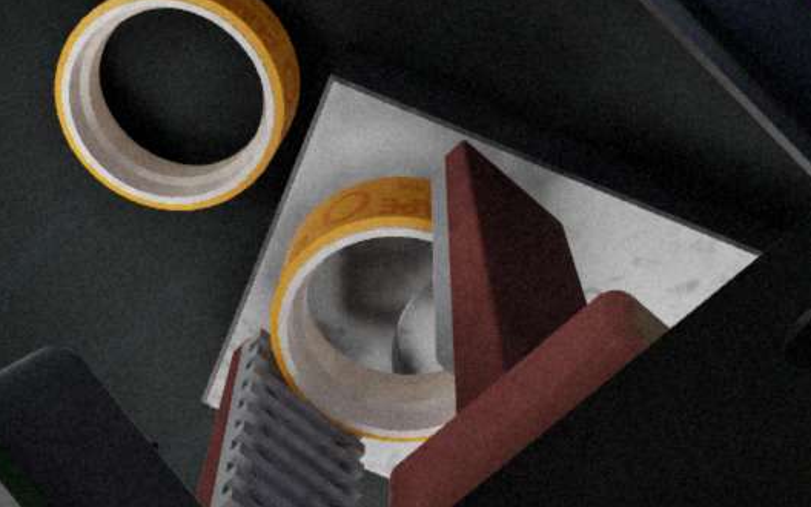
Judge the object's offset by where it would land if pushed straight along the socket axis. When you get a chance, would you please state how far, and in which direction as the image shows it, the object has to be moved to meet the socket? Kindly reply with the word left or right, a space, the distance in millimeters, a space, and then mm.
right 16.9 mm
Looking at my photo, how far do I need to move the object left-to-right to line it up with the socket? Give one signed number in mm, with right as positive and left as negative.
+16.9 mm
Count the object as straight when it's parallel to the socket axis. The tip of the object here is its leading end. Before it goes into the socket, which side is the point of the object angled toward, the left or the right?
It's angled toward the left.
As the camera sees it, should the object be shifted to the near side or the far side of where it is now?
the far side
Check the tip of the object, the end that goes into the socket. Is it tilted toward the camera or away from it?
Toward the camera
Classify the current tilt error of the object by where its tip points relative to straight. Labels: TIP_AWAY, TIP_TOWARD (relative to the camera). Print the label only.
TIP_TOWARD
